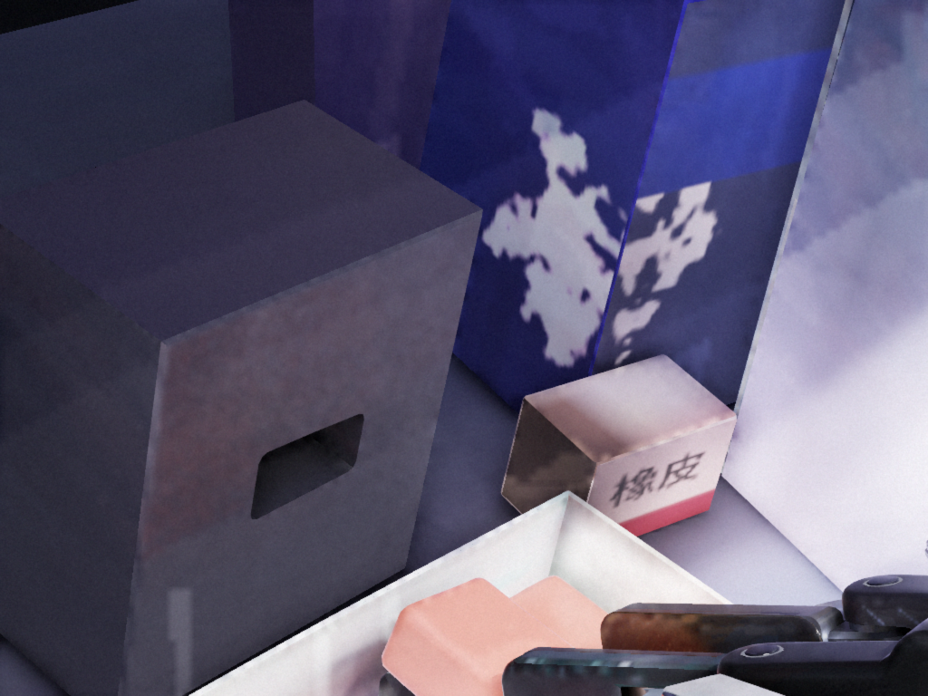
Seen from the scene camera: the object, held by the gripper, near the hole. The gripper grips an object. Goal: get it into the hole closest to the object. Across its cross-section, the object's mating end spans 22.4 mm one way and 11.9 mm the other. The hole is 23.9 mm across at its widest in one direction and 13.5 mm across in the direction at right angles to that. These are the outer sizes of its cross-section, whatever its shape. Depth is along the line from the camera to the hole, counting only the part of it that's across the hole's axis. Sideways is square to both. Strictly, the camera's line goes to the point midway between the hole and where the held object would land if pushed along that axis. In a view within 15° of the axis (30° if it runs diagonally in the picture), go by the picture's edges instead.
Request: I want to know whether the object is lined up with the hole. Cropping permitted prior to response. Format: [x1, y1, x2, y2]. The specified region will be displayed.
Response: [130, 240, 570, 680]
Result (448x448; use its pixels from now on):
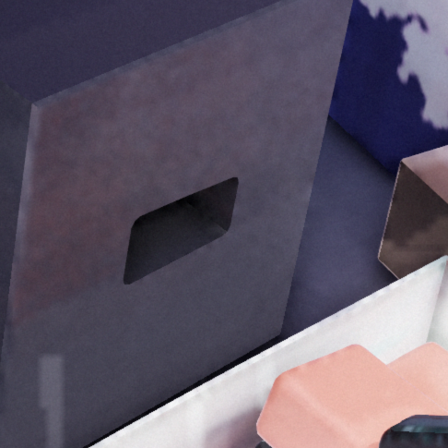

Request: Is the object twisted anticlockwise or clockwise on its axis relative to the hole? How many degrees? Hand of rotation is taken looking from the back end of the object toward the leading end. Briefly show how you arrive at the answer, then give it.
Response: Across its leading end, its midline runs from [292, 411] to [318, 351]
Matched to the hole, that would run from [296, 408] to [313, 353]
So it's rolled about 11° clockwise
Answer: 11 degrees clockwise

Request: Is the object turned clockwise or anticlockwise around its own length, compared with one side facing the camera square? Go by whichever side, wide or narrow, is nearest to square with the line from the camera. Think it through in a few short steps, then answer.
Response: Across its leading end, its midline runs from [292, 411] to [318, 351]
Square to the camera, that would run from [281, 412] to [328, 350]
So it's rolled about 36° anticlockwise
Answer: anticlockwise

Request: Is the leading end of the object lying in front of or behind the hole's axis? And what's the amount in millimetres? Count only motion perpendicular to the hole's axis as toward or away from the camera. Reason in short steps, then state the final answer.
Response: Leading end at [305, 381], hole at [182, 226]
Gap along the axis ≈ 30.9 mm
Pushed straight in, it lands at [164, 274]
Its miss has a component of 13.9 px away from the viewer
Scale that way ≈ 3.19 px/mm
Offset = 13.9 / 3.19 = 4.4 mm
Answer: 4.4 mm behind

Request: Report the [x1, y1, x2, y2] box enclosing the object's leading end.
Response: [253, 340, 353, 428]

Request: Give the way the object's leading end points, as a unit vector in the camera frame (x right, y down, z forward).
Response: [-0.74, -0.52, 0.42]

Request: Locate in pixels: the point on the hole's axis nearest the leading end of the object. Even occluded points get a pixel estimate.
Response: [325, 332]
